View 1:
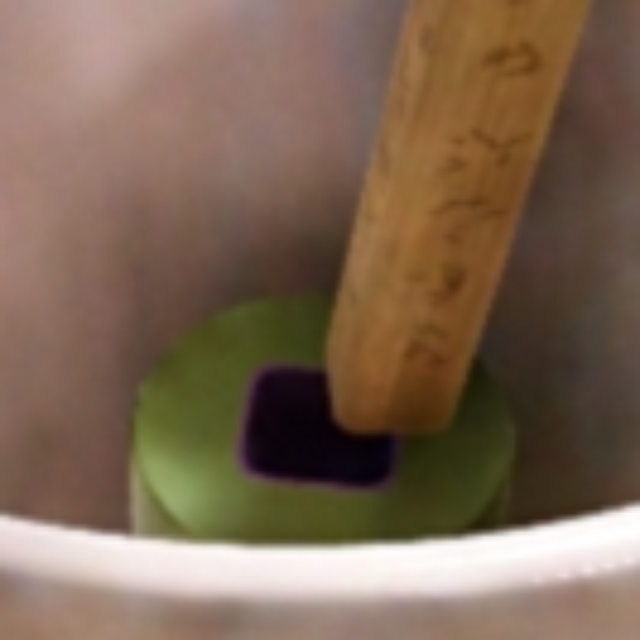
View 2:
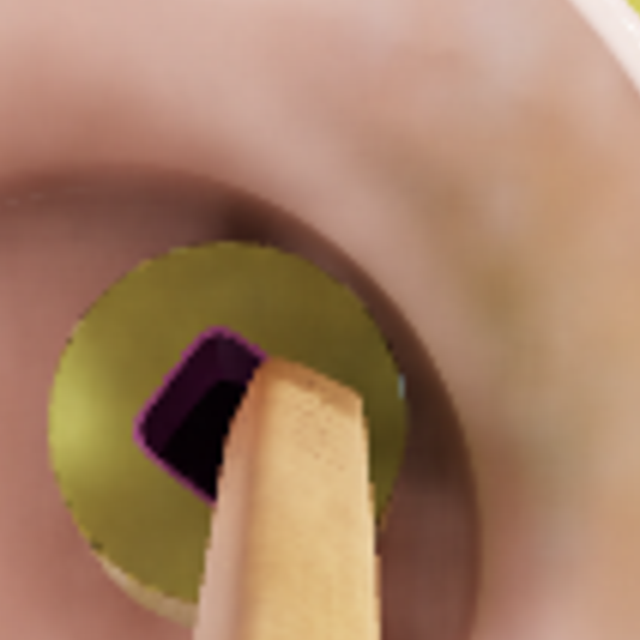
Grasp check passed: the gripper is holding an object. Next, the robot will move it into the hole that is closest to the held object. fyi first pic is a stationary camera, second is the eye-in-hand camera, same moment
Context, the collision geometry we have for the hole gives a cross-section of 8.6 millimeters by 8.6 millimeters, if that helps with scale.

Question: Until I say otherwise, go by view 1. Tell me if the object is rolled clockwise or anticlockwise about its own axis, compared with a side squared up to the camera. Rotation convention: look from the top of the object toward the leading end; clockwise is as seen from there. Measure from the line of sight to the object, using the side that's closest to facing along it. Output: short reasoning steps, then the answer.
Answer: Across its leading end, its midline runs from [327, 389] to [446, 386]
Square to the camera, that would run from [328, 371] to [445, 404]
So it's rolled about 21° anticlockwise
Final answer: Anticlockwise
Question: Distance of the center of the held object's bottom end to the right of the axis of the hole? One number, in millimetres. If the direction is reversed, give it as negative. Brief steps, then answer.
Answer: Leading end at [386, 387], hole at [321, 426]
Gap along the axis ≈ 1.4 mm
Pushed straight in, it lands at [385, 404]
Its miss has a component of 62.1 px to the right
Scale that way ≈ 17.27 px/mm
Offset = 62.1 / 17.27 = 3.6 mm
Final answer: 3.6
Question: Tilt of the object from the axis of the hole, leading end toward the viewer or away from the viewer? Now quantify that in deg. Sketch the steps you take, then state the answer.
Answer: If it were straight, the object would be seen about 43° from end-on
It's seen about 34° from end-on
Its top leans 43 - 34 = 9° toward the viewer, so its leading end points away from the viewer
Final answer: 9° away
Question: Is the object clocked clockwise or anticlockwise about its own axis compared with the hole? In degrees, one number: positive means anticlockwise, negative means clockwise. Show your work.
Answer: Across its leading end, its midline runs from [327, 389] to [446, 386]
Matched to the hole, that would run from [327, 377] to [446, 398]
So it's rolled about 14° anticlockwise
Final answer: 14
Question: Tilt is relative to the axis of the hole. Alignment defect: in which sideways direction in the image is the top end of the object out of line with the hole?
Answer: Right
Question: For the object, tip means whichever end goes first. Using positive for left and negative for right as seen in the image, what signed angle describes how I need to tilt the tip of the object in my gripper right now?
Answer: -6°
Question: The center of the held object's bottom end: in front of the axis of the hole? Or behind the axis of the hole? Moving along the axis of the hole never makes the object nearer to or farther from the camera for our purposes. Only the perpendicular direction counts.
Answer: Behind
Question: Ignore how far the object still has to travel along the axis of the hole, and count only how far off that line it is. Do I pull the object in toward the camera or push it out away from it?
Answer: Pull it in toward the camera, 2.1 mm.
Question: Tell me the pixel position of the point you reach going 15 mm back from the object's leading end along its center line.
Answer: [430, 237]
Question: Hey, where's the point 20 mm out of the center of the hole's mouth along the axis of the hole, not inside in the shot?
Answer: [335, 174]
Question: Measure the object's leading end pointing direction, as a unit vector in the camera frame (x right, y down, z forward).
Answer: [-0.05, 0.55, 0.84]
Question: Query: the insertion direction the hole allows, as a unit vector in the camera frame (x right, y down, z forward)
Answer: [0.03, 0.68, 0.73]
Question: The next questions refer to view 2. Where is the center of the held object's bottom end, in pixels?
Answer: [294, 424]
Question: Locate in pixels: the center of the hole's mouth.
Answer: [227, 421]
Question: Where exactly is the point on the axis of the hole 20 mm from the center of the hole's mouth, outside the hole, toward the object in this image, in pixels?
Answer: [222, 389]
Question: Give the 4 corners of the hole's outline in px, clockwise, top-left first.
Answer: [214, 322], [325, 407], [240, 521], [128, 434]
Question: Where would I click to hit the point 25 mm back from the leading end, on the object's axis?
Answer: [292, 470]
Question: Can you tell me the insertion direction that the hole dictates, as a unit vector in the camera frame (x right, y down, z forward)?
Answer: [-0.01, 0.28, 0.96]
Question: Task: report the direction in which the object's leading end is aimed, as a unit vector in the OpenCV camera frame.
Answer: [-0.01, 0.09, 1.00]
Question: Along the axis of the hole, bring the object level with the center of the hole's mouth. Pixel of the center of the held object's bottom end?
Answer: [294, 426]
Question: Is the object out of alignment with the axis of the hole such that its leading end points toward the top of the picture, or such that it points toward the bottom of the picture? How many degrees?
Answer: 11° up
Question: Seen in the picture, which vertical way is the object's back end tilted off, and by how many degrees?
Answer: Down, 11°
